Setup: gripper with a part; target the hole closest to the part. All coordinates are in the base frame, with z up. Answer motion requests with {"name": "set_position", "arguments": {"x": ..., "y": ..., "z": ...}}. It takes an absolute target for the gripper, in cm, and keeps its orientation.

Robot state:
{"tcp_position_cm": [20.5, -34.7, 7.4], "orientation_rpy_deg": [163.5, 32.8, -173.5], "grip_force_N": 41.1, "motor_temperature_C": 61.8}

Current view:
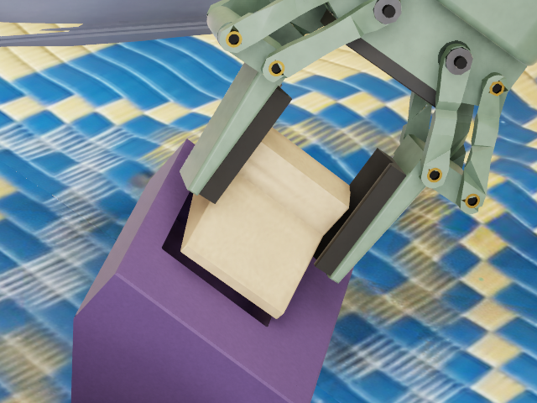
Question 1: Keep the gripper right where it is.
{"name": "set_position", "arguments": {"x": 20.5, "y": -34.7, "z": 7.4}}
